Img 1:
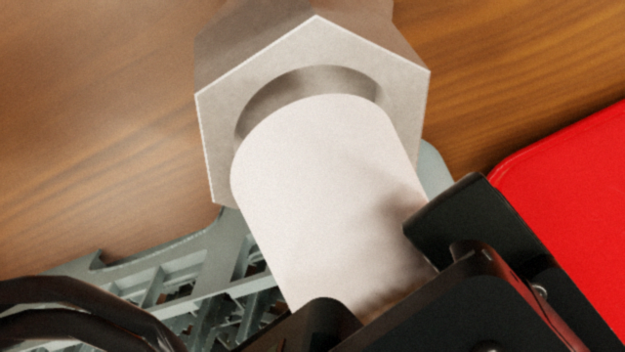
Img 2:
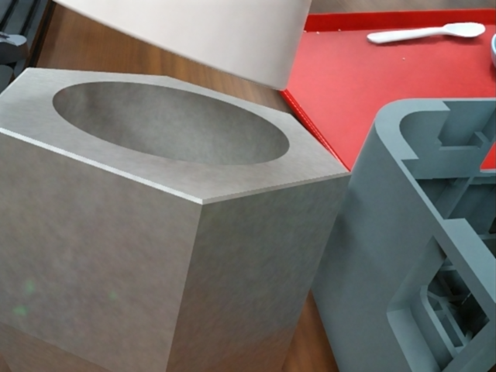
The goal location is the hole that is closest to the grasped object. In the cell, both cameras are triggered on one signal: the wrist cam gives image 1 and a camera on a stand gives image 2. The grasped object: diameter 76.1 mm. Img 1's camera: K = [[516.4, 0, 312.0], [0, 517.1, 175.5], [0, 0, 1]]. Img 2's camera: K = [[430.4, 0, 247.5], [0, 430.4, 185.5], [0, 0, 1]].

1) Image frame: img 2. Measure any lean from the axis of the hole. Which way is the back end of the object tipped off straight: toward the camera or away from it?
The back end is tipped away from the camera.

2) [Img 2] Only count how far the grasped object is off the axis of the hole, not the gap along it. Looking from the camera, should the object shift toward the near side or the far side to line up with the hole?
Far side

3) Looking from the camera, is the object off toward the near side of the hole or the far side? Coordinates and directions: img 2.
Near side

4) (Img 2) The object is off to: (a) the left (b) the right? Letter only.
a

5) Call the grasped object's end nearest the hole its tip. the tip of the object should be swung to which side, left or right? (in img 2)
right

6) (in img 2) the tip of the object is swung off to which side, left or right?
left
